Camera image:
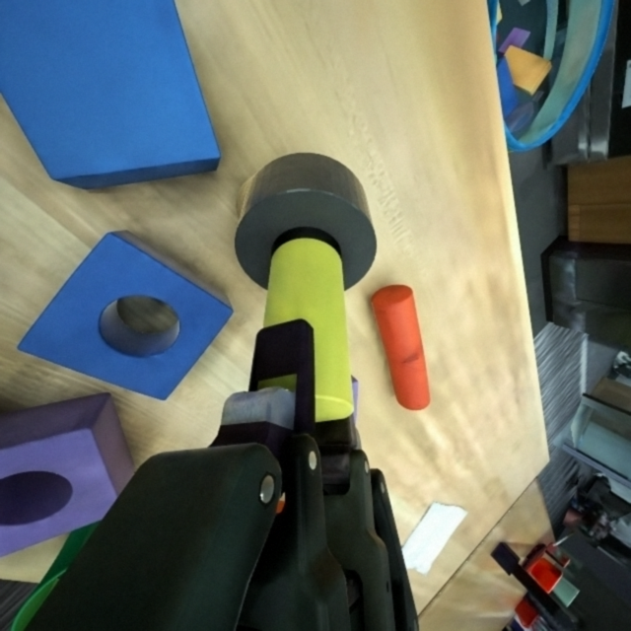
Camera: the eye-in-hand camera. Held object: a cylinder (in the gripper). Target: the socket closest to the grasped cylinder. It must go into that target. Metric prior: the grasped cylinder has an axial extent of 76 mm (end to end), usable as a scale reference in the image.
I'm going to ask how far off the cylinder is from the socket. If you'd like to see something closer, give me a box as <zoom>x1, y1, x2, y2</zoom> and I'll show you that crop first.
<zoom>210, 190, 370, 350</zoom>
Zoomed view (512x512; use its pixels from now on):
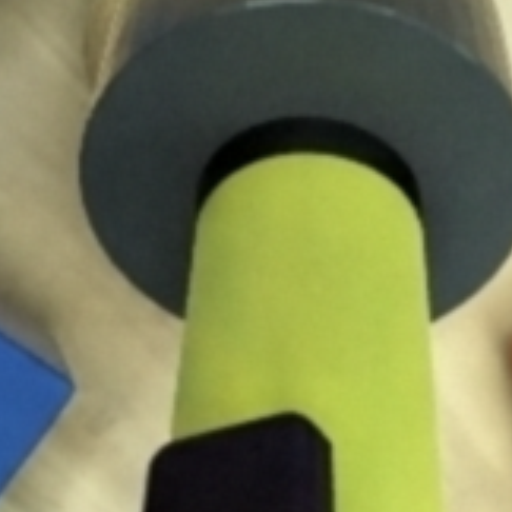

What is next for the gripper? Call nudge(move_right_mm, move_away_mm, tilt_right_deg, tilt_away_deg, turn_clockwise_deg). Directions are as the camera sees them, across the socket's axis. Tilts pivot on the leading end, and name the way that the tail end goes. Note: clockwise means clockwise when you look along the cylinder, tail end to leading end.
nudge(-0.2, 0.0, 0, -1, 0)

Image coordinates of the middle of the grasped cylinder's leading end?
[310, 244]

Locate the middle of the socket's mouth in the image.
[309, 216]

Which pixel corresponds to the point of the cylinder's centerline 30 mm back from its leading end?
[308, 391]

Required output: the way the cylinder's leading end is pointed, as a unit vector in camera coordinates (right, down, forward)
[-0.01, -0.83, 0.55]

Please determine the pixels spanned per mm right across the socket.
5.8

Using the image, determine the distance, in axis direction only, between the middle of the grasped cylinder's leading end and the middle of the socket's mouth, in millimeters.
6.7 mm

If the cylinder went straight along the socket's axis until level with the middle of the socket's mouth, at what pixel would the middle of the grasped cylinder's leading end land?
[310, 216]

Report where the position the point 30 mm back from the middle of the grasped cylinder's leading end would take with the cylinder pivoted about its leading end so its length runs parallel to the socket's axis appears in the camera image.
[309, 389]

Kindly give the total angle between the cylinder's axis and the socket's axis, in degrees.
1°
